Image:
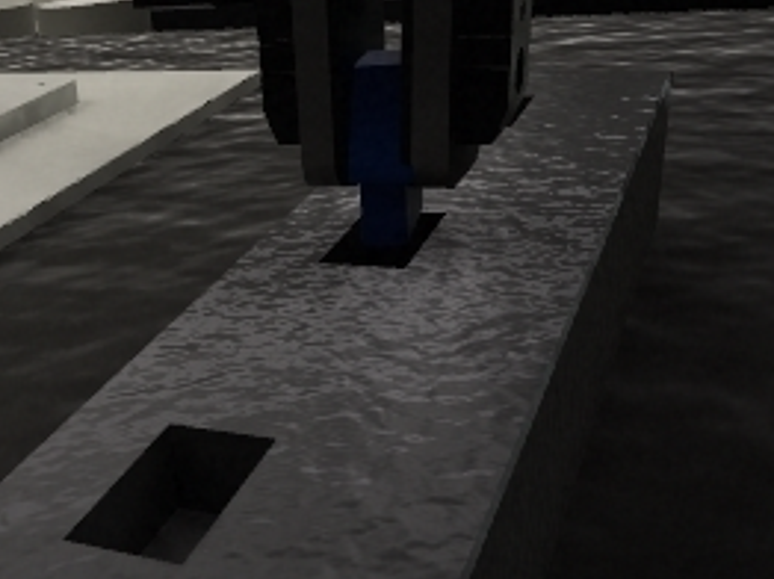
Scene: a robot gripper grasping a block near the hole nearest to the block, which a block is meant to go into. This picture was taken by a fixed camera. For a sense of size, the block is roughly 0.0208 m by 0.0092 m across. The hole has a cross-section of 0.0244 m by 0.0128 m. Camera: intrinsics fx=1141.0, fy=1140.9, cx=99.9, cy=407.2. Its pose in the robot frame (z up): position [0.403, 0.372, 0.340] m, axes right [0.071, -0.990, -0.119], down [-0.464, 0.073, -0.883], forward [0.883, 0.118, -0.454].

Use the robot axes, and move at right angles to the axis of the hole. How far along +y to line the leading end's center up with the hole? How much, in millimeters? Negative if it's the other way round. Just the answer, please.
1.9
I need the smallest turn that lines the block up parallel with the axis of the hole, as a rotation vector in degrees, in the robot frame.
[1, 0, 0]
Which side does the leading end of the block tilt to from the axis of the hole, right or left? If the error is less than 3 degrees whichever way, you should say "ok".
ok
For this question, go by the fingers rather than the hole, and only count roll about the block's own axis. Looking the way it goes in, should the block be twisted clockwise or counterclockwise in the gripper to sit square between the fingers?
It should be twisted clockwise in the gripper.
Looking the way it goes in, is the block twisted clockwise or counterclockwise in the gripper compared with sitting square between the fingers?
It's twisted counterclockwise in the gripper.
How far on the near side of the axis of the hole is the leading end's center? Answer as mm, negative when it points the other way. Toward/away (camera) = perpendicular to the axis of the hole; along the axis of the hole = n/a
-3.4
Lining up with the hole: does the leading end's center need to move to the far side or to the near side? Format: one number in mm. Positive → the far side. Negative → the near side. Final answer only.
-3.4
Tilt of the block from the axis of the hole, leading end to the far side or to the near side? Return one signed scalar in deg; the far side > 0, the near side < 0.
0
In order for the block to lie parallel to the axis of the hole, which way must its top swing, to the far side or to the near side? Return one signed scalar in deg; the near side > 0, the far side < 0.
0
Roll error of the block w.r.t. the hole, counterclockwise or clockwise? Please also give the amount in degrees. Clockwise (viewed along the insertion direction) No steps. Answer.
Counterclockwise, 7 degrees
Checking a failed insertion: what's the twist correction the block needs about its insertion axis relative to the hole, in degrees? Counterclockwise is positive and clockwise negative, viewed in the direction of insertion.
-7°
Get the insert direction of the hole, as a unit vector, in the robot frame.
[0.00, 0.00, -1.00]
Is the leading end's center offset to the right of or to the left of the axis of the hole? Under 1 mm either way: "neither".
Right
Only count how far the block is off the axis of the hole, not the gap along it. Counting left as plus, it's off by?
-1.4 mm
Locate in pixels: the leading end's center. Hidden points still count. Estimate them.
(393, 225)
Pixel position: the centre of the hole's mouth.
(384, 237)
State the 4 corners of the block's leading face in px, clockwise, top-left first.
(381, 206), (423, 205), (406, 246), (362, 246)
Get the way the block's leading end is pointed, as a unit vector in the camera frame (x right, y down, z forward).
[0.14, 0.88, 0.46]
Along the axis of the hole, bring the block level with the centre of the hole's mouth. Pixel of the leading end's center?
(393, 229)
